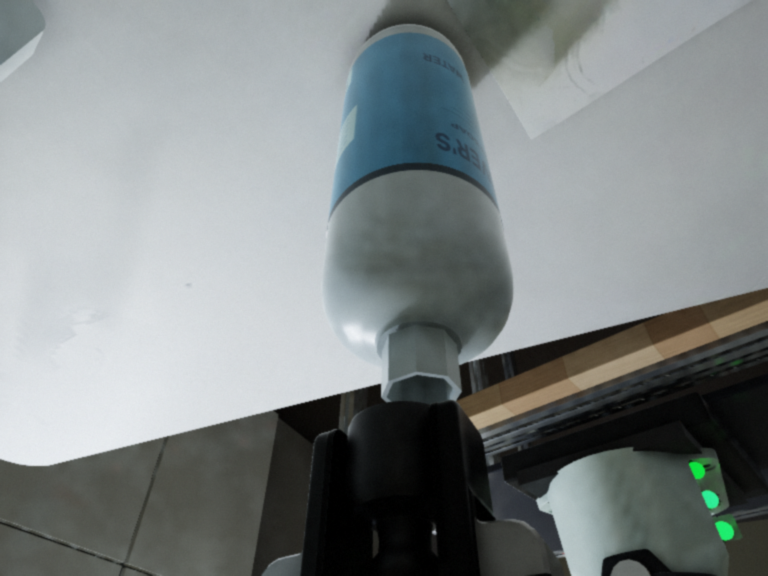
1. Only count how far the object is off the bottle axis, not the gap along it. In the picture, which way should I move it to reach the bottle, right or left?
right

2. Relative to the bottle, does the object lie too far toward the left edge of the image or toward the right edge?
It lies too far toward the left edge.

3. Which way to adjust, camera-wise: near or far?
Far.

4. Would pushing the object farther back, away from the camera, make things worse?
No

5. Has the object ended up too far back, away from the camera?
No
